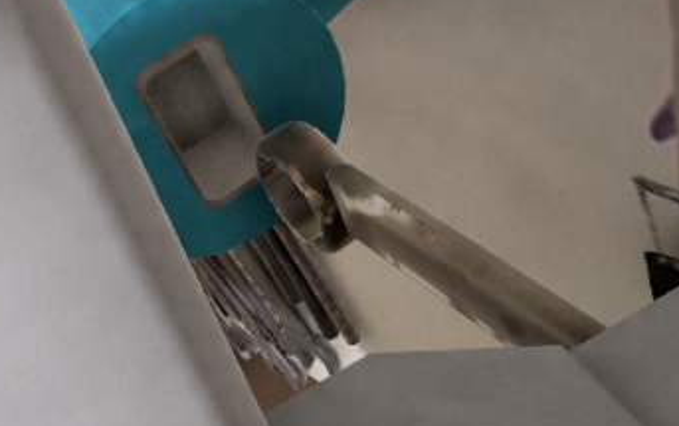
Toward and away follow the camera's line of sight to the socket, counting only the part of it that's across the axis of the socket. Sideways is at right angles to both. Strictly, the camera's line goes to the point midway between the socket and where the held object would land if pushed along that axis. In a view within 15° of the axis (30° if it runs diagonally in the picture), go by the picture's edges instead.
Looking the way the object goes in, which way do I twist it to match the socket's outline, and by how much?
Counterclockwise, 4°

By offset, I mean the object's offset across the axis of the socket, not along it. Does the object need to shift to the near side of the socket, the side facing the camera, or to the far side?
near

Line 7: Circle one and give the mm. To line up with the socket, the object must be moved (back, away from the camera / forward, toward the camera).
Forward, toward the camera, 14 mm

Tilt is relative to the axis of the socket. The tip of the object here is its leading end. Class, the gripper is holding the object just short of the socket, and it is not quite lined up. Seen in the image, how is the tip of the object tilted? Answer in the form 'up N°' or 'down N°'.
down 7°

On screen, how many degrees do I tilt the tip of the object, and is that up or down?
7°, up

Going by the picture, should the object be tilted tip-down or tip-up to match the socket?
tip-up
